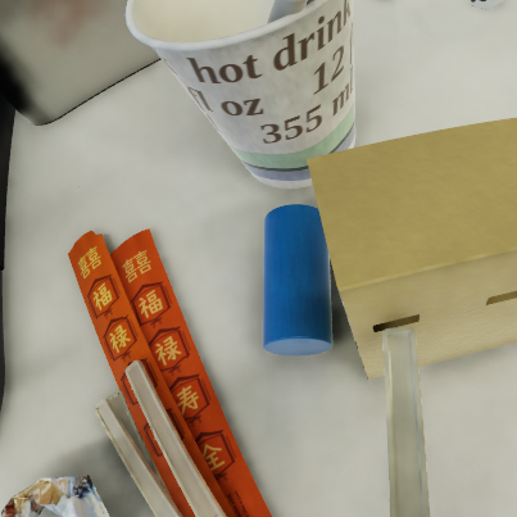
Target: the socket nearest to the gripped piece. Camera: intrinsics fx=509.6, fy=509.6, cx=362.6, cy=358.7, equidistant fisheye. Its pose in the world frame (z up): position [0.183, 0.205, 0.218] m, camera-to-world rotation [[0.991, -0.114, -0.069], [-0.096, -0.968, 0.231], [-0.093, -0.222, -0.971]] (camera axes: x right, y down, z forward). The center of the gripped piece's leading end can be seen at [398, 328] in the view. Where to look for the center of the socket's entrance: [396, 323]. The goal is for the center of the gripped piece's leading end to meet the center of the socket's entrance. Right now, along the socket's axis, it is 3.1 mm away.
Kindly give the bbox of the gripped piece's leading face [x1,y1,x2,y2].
[381, 326, 415, 331]

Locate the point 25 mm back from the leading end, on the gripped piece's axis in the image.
[404, 415]

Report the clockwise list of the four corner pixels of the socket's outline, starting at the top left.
[372, 325], [420, 314], [419, 321], [373, 332]

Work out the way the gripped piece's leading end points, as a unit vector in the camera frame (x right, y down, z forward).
[-0.05, -0.97, 0.23]

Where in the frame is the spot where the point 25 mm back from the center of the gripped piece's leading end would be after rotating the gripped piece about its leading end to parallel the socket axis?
[420, 413]

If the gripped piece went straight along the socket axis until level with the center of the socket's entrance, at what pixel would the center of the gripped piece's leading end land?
[395, 318]

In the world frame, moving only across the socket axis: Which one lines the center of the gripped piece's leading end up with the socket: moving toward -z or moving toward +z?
-z

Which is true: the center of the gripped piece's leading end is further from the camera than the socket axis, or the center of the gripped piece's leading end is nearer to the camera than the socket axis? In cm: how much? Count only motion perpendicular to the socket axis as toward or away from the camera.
0.48 cm nearer

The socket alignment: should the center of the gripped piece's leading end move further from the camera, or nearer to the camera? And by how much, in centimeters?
0.48 cm further

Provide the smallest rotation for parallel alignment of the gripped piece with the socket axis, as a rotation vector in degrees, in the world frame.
[0, 0, 11]
